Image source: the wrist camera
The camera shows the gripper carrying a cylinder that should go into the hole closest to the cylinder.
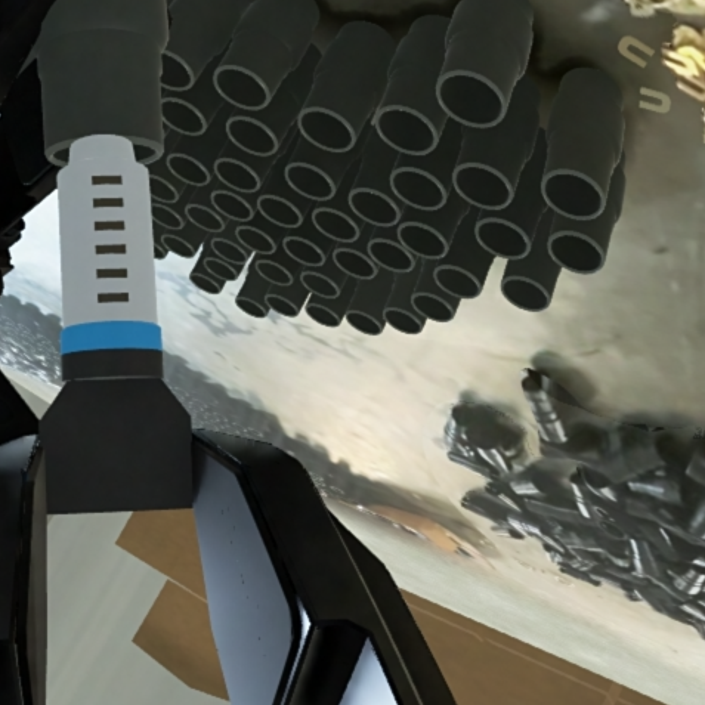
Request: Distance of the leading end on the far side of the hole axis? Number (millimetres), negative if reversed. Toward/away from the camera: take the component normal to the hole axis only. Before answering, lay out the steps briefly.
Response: Leading end at [101, 146], hole at [104, 156]
Gap along the axis ≈ 1.3 mm
Pushed straight in, it lands at [100, 139]
Its miss has a component of 17.2 px to the near side
Scale that way ≈ 1.61 px/mm
Offset = 17.2 / 1.61 = 10.7 mm
So: -10.7
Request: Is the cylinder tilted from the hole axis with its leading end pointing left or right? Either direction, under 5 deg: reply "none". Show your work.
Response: Leading end at [101, 146]
50 mm back along its center line: [116, 458]
If it were straight, that would be at [113, 453]
The difference has a component of 2.2 px right
At about 6.35 px/mm, that's 2.2 / 6.35 = 0.3 mm
Its rear end leans asin(0.3 / 50) = 0° that way
So: none
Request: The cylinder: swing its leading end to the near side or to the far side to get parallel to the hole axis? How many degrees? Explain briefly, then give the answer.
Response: If it were straight, the cylinder would be seen about 74° from end-on
It's seen about 67° from end-on
Its rear end leans 74 - 67 = 7° to the near side, so its leading end points to the far side
So: 7 deg to the near side
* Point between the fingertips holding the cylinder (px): [115, 444]
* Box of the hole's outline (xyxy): [52, 141, 156, 169]
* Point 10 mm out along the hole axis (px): [107, 210]
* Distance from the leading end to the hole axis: 10.7 mm
